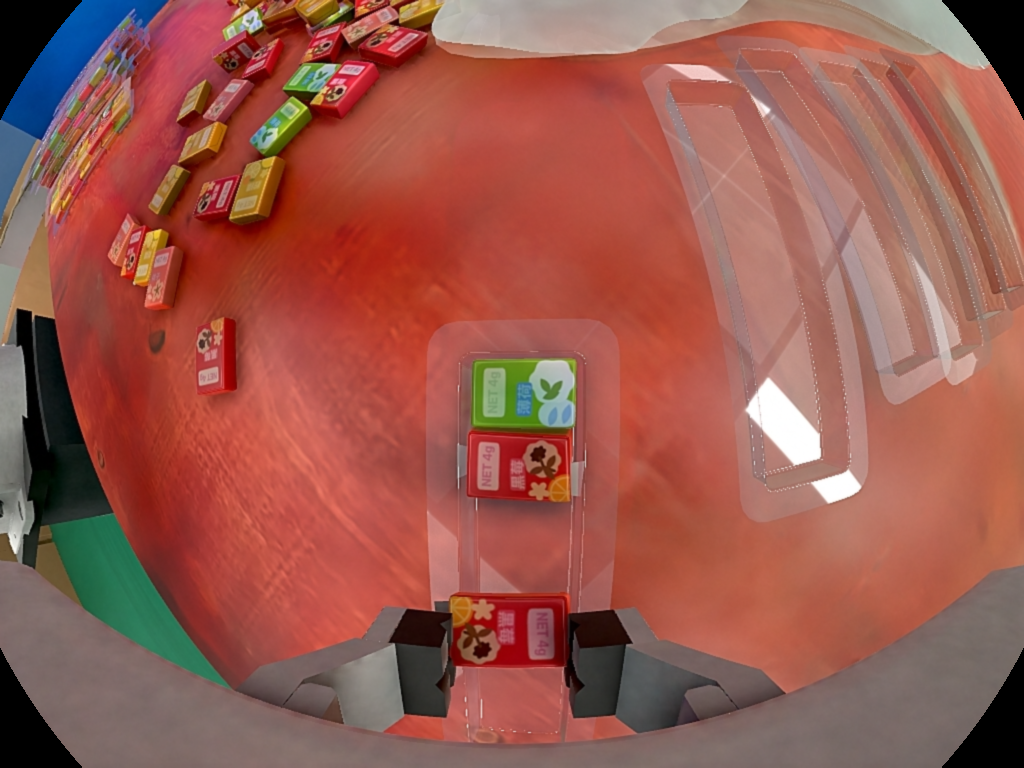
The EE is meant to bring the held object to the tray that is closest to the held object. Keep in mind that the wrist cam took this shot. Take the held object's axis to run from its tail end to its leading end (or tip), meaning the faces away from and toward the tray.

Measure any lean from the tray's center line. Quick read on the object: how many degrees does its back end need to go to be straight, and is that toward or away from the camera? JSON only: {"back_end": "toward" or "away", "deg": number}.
{"back_end": "away", "deg": 18}

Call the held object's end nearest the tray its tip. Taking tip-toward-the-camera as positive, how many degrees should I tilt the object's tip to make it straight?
18 degrees

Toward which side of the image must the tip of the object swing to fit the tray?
Right

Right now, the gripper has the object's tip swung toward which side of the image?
Left

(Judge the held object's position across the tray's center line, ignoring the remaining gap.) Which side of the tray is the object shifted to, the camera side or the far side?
The far side, 1 mm.
